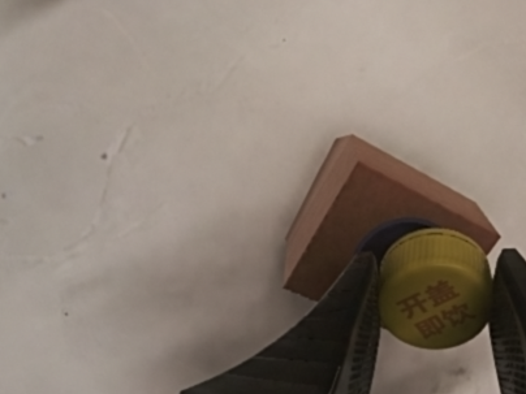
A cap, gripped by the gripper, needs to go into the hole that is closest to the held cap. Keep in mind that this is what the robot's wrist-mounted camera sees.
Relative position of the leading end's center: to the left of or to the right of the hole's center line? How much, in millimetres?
7.5 mm right
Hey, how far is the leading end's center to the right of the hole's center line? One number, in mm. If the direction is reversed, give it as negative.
+7.5
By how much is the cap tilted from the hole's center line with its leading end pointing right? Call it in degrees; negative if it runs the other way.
+12
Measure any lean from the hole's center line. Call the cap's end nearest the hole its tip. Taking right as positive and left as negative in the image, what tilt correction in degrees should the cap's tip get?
-12°
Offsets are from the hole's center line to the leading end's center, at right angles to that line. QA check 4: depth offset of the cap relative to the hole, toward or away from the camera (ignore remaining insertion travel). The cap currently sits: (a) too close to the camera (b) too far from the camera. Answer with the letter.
a
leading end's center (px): (435, 275)
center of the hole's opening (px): (405, 265)
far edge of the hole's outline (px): (418, 300)
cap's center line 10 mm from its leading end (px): (435, 297)
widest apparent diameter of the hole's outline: 96 px
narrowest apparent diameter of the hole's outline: 80 px
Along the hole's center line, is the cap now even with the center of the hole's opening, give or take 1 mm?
no
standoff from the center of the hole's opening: 21.8 mm
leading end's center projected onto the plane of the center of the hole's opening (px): (419, 238)
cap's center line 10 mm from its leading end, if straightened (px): (443, 296)
